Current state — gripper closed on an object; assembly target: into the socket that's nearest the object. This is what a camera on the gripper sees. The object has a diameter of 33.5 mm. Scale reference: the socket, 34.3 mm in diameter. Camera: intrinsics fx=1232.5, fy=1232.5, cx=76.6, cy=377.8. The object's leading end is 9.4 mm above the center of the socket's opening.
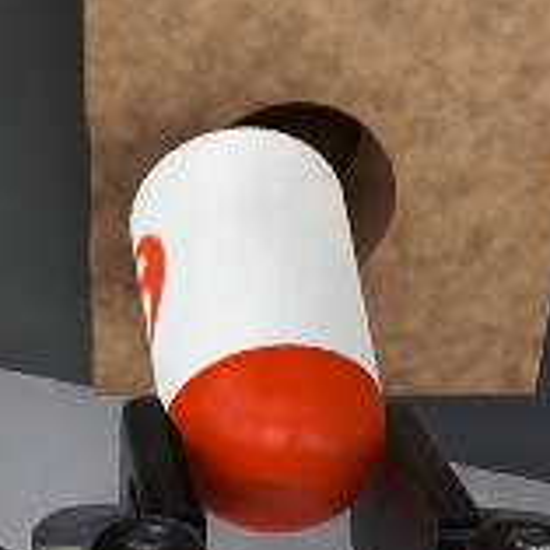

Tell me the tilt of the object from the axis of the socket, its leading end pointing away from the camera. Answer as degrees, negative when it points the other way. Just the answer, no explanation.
-15
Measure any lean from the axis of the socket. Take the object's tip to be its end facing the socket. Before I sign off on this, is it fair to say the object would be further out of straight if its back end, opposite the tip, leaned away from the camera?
Yes
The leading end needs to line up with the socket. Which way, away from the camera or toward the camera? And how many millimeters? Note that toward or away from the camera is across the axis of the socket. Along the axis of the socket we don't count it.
5.4 mm away
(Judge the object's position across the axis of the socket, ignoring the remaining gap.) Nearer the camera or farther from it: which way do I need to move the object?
Farther from it.
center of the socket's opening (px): x=291, y=202
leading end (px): x=234, y=208
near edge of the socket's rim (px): x=269, y=106
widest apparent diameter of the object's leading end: 206 px
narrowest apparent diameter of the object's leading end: 160 px
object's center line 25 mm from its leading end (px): x=253, y=314
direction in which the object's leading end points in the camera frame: [-0.02, -0.71, 0.70]
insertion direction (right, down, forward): [0.04, -0.51, 0.86]
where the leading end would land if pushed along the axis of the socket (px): x=230, y=186
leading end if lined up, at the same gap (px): x=297, y=225
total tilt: 15°
